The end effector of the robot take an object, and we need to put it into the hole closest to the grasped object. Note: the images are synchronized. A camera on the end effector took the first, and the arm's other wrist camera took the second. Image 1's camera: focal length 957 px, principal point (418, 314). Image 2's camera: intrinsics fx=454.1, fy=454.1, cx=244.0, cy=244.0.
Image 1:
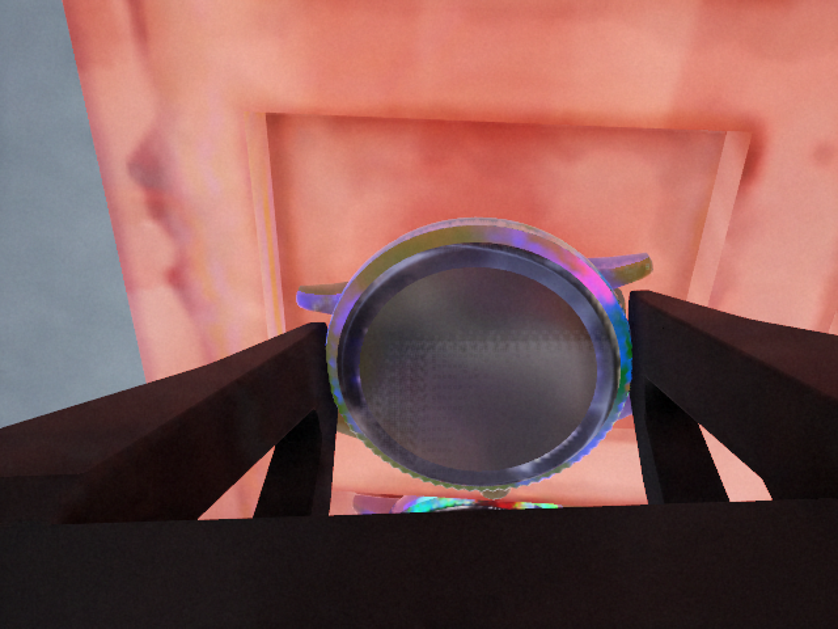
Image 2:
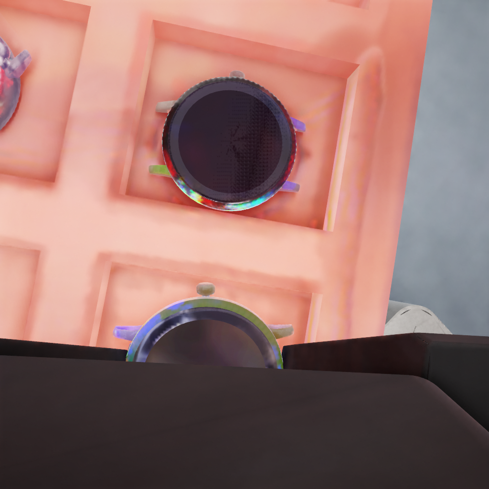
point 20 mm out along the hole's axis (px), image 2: (203, 386)

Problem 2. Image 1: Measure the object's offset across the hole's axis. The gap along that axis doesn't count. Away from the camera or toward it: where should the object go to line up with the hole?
Toward it

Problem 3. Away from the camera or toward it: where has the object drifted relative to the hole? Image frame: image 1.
Away from it
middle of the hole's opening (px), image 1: (482, 288)
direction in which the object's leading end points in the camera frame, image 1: [0.08, -0.46, 0.88]
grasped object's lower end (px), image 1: (478, 336)
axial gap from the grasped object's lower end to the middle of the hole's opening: 7 mm
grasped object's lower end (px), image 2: (204, 362)
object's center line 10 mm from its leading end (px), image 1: (477, 370)
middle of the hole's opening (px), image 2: (201, 368)
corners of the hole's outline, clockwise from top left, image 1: (238, 108), (753, 129), (678, 433), (275, 409)

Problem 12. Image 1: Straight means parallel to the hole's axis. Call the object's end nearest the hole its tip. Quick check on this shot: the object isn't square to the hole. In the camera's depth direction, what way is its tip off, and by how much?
Away from the camera, 11°

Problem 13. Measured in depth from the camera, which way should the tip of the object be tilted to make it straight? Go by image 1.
Toward the camera
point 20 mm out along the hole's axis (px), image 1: (478, 378)
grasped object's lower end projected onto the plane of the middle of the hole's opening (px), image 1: (480, 307)
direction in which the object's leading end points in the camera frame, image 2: [-0.10, -0.15, 0.98]
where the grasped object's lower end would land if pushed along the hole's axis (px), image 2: (203, 357)
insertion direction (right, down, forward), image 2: [-0.13, 0.04, 0.99]

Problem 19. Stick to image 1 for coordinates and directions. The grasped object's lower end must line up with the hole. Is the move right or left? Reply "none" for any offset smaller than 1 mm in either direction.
none

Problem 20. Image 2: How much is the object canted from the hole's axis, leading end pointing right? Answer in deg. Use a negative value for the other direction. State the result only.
2

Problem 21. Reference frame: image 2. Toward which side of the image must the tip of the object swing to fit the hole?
Left
